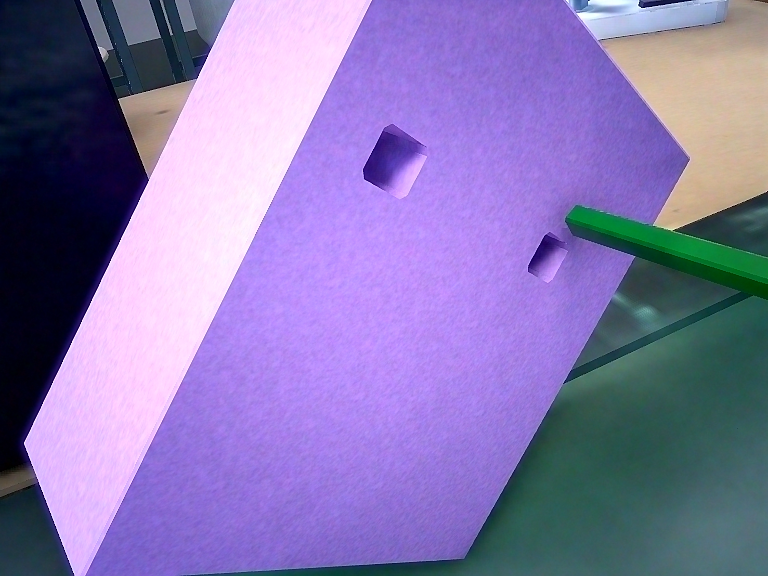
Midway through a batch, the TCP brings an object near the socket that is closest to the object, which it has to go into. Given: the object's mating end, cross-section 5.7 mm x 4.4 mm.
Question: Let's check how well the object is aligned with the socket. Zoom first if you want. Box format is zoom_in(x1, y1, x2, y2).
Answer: zoom_in(490, 40, 750, 300)
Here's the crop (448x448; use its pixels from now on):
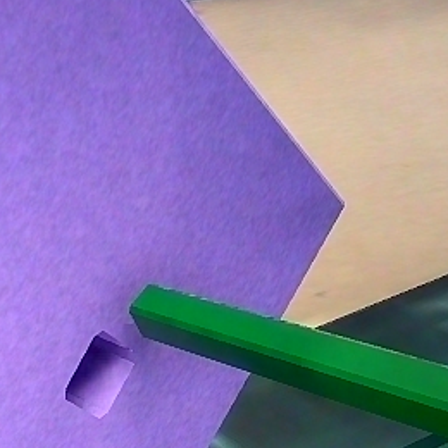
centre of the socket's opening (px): (101, 375)
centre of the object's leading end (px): (146, 310)
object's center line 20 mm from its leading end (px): (297, 356)
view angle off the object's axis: 50°
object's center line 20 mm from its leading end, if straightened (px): (303, 373)
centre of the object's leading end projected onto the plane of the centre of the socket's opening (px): (126, 302)
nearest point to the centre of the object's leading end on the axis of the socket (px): (120, 384)

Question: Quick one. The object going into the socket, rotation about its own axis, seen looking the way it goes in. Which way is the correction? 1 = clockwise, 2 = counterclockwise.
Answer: 2

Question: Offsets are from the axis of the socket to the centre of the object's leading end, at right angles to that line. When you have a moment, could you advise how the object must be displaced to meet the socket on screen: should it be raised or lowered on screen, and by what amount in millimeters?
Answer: Lowered, 9.0 mm

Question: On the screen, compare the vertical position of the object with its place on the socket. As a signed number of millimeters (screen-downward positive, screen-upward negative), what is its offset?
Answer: -9.0 mm

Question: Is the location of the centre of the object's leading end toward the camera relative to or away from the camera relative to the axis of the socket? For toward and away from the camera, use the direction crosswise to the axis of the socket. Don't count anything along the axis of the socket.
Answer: toward

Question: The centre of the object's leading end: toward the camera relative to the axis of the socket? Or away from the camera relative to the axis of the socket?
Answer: toward

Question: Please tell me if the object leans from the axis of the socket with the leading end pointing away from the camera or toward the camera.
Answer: away

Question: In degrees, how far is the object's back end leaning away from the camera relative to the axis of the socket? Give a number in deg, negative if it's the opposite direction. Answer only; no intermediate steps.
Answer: -8

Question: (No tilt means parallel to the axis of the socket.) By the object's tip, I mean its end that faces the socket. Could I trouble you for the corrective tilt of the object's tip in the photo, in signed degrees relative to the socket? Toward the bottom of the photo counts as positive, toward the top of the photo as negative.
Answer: -3°
